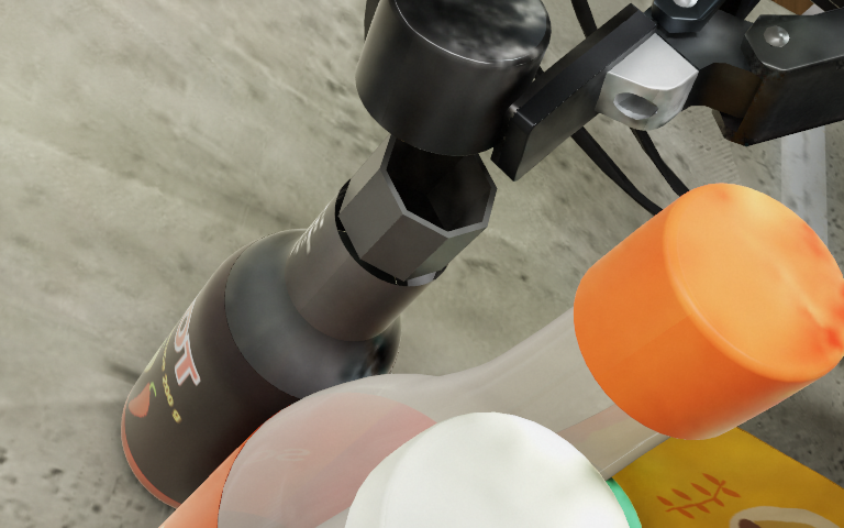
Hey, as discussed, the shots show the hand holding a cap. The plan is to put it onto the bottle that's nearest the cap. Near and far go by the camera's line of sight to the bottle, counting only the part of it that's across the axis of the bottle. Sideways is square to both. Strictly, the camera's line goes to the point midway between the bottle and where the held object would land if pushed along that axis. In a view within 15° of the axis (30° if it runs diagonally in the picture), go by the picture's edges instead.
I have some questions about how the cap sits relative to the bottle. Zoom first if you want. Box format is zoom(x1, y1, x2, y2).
zoom(230, 0, 640, 410)
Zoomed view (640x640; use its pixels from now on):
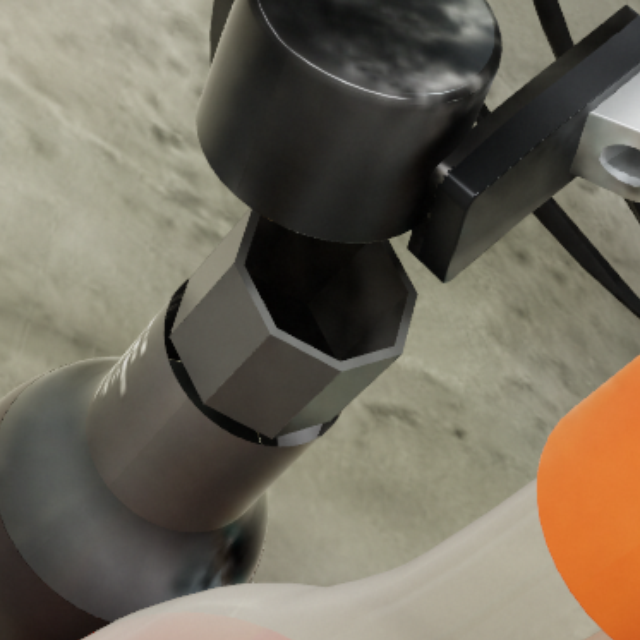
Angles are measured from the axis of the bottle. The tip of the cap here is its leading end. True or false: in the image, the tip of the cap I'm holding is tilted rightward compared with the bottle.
True
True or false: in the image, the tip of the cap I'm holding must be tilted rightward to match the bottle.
False
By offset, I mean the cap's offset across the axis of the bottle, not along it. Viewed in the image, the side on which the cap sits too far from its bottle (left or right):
Left
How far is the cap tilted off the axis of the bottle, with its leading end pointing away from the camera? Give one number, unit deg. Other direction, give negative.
-3
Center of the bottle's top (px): (327,278)
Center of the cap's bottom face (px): (319,148)
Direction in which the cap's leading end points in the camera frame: [-0.30, 0.62, 0.73]
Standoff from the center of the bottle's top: 19 mm
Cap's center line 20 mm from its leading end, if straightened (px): (397,59)
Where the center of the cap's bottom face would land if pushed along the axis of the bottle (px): (252,225)
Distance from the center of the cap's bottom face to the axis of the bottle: 13 mm
